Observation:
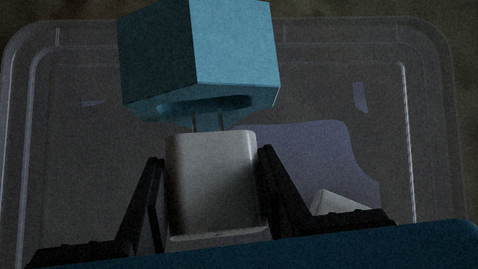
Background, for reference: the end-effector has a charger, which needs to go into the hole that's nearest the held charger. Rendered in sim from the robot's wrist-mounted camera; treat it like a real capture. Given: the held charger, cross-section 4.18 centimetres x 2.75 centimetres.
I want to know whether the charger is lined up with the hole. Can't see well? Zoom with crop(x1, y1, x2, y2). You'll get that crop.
crop(110, 60, 310, 260)
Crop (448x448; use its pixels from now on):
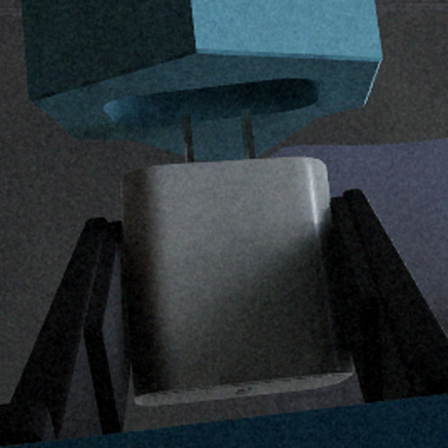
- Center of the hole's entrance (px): (214,104)
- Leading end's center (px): (215,111)
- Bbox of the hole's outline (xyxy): [103, 78, 319, 127]
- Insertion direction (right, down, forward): [-0.12, -0.98, 0.16]
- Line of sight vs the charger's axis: 67.8°
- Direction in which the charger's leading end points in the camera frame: [-0.12, -0.94, 0.31]
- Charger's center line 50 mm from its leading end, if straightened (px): (241,348)
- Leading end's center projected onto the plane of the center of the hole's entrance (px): (215,110)
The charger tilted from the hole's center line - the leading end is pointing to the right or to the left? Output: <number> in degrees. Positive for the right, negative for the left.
0.5
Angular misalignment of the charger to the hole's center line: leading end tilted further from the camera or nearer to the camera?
Further
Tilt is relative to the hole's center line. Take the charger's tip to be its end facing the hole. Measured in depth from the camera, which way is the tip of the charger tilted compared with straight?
Away from the camera
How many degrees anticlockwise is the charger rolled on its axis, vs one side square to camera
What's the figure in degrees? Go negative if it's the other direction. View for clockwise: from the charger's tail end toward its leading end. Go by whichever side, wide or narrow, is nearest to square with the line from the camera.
-6.5
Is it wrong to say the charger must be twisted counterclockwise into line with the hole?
No
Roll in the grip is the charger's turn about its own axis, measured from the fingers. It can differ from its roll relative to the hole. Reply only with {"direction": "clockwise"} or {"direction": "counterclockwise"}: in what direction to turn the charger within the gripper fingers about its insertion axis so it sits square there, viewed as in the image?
{"direction": "counterclockwise"}
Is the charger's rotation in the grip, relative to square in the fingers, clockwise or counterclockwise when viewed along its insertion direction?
Clockwise
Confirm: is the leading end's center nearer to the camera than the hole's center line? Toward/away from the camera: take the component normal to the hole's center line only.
No
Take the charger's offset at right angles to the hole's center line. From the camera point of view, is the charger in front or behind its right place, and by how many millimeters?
Behind, 5.7 mm
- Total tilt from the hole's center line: 9.1°
